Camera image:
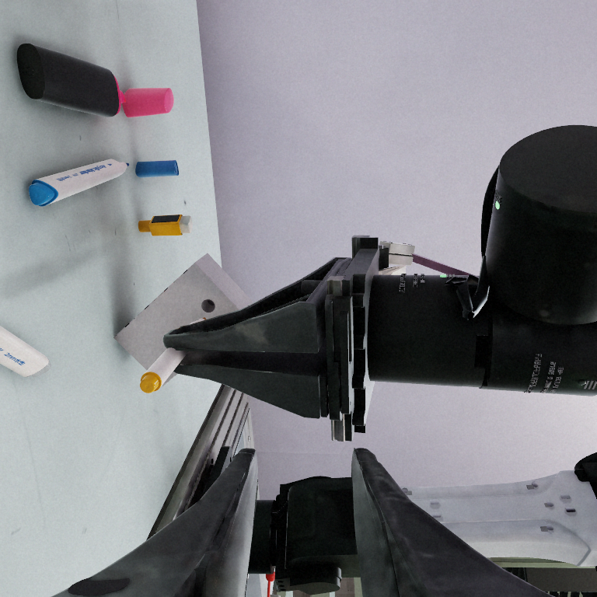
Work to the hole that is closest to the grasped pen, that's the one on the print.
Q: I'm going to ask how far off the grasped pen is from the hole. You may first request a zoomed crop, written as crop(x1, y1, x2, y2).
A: crop(160, 250, 260, 350)
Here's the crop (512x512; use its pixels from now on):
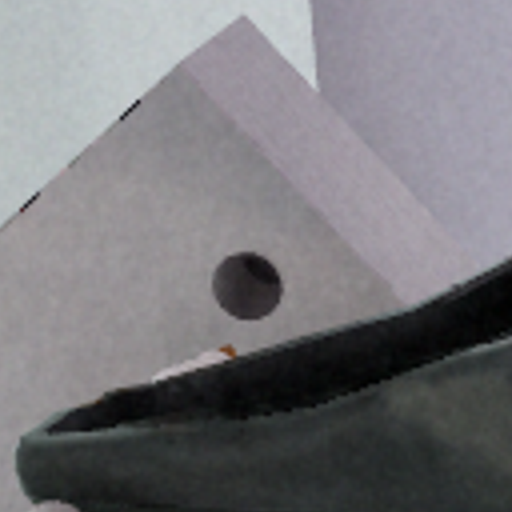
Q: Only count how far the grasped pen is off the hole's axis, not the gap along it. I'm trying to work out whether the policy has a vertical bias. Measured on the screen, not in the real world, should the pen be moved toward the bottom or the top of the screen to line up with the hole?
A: Top
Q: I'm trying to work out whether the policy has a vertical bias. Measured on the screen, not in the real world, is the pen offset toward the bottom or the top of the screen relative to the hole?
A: Bottom
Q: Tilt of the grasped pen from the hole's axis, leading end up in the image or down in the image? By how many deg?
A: Hard to tell from this view: probably between 18° up and 26° down. I'd look again from closer, or from another side.
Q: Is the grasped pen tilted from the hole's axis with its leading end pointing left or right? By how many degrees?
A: Can't tell exactly from this view: somewhere between 24° left and 20° right. I'd look again from closer, or from another side.
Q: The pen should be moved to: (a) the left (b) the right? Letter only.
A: a
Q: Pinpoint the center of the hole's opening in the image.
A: [247, 286]
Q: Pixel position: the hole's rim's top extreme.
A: [245, 252]
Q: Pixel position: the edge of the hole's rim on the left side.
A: [212, 286]
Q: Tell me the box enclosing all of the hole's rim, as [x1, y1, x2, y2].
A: [212, 252, 282, 320]
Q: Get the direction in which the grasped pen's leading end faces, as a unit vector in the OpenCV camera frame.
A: [0.08, -0.28, 0.96]
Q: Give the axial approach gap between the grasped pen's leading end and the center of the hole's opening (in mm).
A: 19.8
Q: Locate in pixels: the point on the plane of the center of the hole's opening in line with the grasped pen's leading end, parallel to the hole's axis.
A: [269, 301]
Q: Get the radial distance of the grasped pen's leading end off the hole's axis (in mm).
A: 3.3
